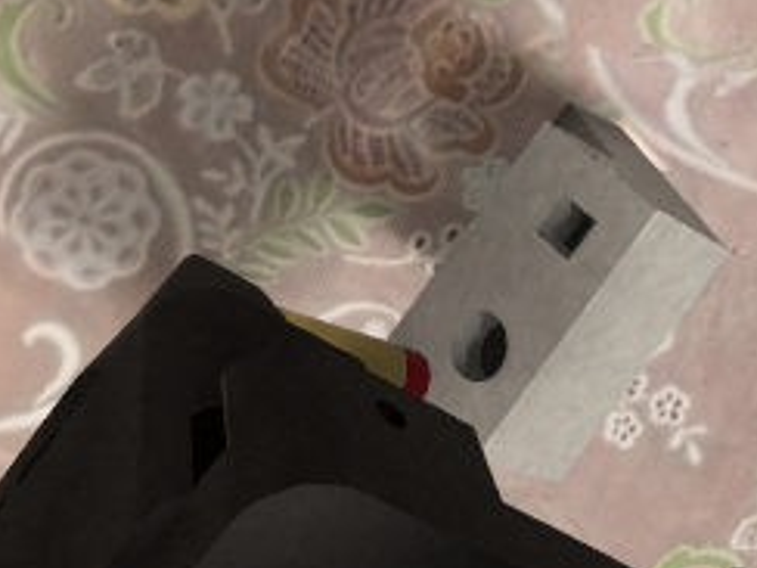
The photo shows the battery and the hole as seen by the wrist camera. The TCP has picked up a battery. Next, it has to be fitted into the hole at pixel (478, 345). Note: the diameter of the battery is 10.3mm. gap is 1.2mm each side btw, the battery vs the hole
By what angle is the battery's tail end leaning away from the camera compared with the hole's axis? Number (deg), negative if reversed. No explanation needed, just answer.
8.3
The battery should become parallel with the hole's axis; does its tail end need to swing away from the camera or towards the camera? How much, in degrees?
8.3 degrees towards
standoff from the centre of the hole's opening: 8 mm
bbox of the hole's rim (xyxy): [450, 310, 507, 382]
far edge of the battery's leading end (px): (399, 376)
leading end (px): (417, 381)
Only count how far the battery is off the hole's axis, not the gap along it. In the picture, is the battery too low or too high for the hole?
It's too low in the picture.
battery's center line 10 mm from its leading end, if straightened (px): (383, 372)
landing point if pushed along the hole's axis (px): (443, 389)
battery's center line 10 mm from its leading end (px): (377, 370)
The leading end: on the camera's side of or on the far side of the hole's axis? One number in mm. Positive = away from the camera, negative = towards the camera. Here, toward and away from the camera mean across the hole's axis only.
6
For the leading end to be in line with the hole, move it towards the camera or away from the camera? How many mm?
6 mm towards
